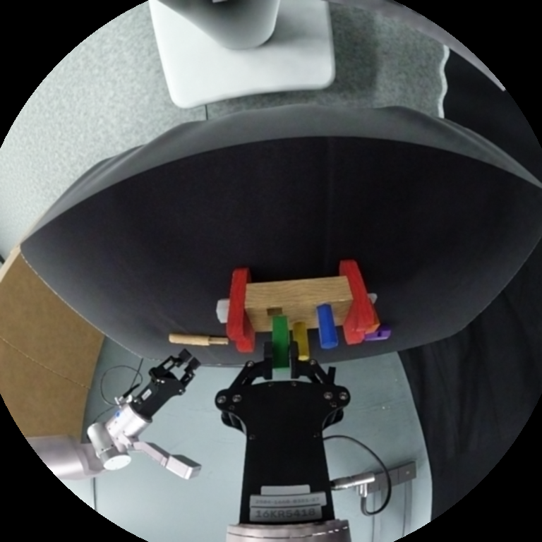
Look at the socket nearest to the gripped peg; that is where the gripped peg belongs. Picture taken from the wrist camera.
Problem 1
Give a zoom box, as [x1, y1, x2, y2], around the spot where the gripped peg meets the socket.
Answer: [230, 290, 330, 390]
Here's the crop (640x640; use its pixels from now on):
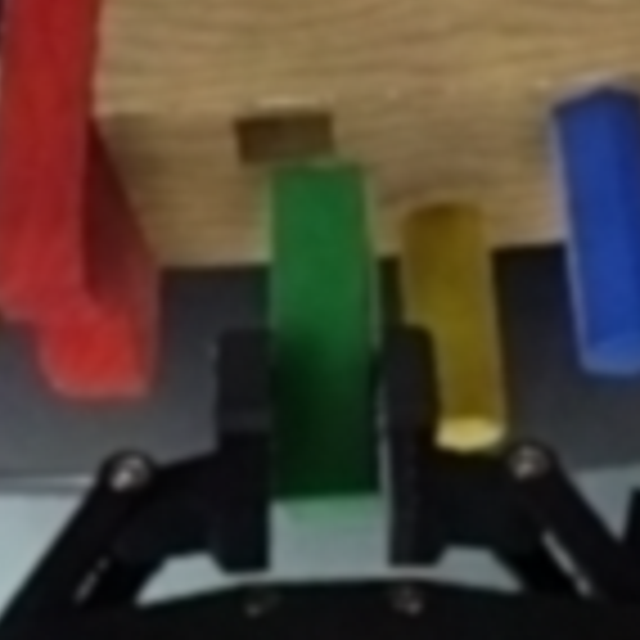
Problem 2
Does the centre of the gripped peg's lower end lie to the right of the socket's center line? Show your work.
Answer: Leading end at (322, 184), socket at (286, 141)
Gap along the axis ≈ 4.3 mm
Pushed straight in, it lands at (321, 160)
Its miss has a component of 34.8 px to the right
Scale that way ≈ 6.22 px/mm
Offset = 34.8 / 6.22 = 5.6 mm
Final answer: yes
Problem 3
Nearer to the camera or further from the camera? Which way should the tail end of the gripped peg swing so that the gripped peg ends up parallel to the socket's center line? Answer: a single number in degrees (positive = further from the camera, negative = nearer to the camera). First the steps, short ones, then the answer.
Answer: If it were straight, the gripped peg would be seen about 62° from end-on
It's seen about 63° from end-on
Its tail end leans 63 - 62 = 1° further from the camera, so its leading end points nearer to the camera
Final answer: -1
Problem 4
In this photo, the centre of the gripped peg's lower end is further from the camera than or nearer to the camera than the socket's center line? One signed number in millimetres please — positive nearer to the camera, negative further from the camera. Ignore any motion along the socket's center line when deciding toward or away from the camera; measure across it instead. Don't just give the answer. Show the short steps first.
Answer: Leading end at (322, 184), socket at (286, 141)
Gap along the axis ≈ 4.3 mm
Pushed straight in, it lands at (321, 160)
Its miss has a component of 20.3 px further from the camera
Scale that way ≈ 3.02 px/mm
Offset = 20.3 / 3.02 = 6.7 mm
Final answer: -6.7
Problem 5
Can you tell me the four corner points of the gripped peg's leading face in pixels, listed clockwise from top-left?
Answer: (267, 167), (362, 158), (373, 199), (284, 208)
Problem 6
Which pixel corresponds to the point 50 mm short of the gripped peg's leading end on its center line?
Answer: (331, 485)
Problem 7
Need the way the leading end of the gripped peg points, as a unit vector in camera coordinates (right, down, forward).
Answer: [-0.01, -0.76, 0.65]
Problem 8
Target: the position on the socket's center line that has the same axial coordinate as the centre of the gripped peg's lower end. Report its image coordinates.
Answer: (286, 165)
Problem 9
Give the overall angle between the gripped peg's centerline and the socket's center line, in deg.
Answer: 1°
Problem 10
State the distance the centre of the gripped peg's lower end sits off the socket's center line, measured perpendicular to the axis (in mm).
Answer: 8.7 mm
